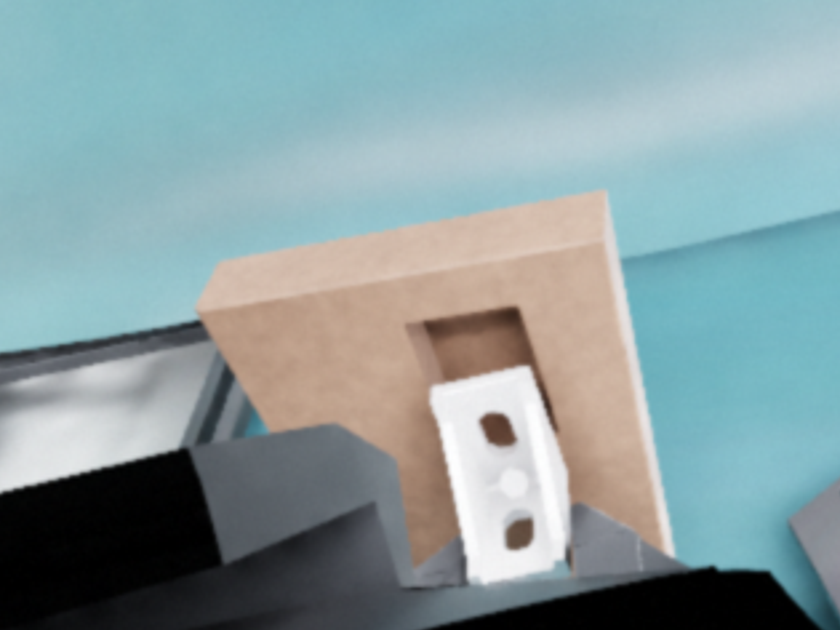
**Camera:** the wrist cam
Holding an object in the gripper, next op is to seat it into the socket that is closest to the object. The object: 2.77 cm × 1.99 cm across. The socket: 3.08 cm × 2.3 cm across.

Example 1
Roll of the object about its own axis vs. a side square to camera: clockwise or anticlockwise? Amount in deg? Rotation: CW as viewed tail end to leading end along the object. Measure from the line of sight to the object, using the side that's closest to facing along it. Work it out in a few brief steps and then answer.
Across its leading end, its midline runs from [452, 443] to [550, 421]
Square to the camera, that would run from [449, 432] to [552, 433]
So it's rolled about 17° anticlockwise
Answer: Anticlockwise, 17°

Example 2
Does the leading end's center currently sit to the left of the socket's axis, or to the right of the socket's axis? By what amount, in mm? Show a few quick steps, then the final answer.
Leading end at [501, 432], socket at [483, 381]
Gap along the axis ≈ 6.6 mm
Pushed straight in, it lands at [504, 410]
Its miss has a component of 24.1 px to the right
Scale that way ≈ 5.14 px/mm
Offset = 24.1 / 5.14 = 4.7 mm
Answer: Right, 4.7 mm

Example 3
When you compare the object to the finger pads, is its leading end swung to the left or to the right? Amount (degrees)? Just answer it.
0°

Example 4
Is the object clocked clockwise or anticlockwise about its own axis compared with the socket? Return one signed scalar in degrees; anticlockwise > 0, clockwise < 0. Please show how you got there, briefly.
Across its leading end, its midline runs from [452, 443] to [550, 421]
Matched to the socket, that would run from [451, 442] to [550, 422]
So it's rolled about 2° anticlockwise
Answer: 2

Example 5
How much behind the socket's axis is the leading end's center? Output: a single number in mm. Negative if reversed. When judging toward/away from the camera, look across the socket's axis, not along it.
6.3

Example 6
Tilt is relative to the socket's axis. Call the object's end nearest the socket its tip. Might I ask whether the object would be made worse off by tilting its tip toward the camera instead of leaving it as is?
No

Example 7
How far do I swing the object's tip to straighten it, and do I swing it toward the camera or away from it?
4°, toward the camera

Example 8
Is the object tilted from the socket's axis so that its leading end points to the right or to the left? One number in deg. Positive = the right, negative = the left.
-5

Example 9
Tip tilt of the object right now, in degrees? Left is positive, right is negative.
+5°

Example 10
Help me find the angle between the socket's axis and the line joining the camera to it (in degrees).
40°

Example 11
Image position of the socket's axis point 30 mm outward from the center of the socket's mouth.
[465, 494]

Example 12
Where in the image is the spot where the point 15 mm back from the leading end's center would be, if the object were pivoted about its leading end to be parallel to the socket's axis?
[493, 488]

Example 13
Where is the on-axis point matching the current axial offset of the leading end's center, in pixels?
[480, 404]

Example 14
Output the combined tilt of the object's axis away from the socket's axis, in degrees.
6°
